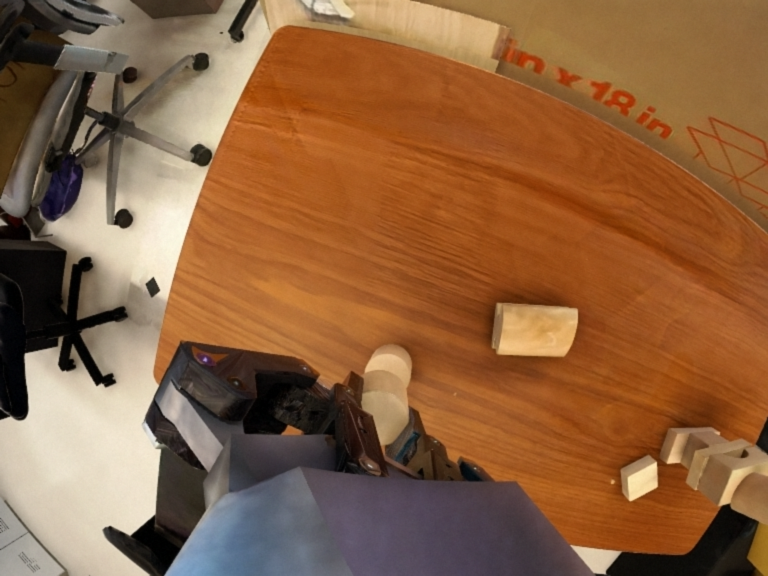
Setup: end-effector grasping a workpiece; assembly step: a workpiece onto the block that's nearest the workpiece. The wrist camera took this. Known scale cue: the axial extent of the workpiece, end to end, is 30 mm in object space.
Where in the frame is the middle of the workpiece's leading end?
(379, 394)
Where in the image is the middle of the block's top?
(387, 376)
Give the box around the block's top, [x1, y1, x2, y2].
[364, 353, 410, 397]
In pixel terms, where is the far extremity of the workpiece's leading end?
(370, 417)
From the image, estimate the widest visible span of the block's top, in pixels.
46 px
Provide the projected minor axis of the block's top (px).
44 px
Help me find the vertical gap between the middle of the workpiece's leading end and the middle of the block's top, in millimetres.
35.6 mm
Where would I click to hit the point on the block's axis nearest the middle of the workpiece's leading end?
(380, 394)
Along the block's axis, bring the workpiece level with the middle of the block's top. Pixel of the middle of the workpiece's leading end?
(386, 376)
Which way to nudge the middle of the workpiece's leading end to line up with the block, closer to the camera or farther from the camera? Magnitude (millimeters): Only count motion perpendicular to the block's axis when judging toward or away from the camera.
closer, 0.2 mm
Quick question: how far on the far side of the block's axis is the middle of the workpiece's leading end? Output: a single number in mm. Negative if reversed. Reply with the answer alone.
0.2
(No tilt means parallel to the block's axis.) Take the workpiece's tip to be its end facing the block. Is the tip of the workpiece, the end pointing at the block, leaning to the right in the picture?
No
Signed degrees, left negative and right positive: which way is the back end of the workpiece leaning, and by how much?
+6°
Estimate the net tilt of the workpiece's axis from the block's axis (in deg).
6 degrees
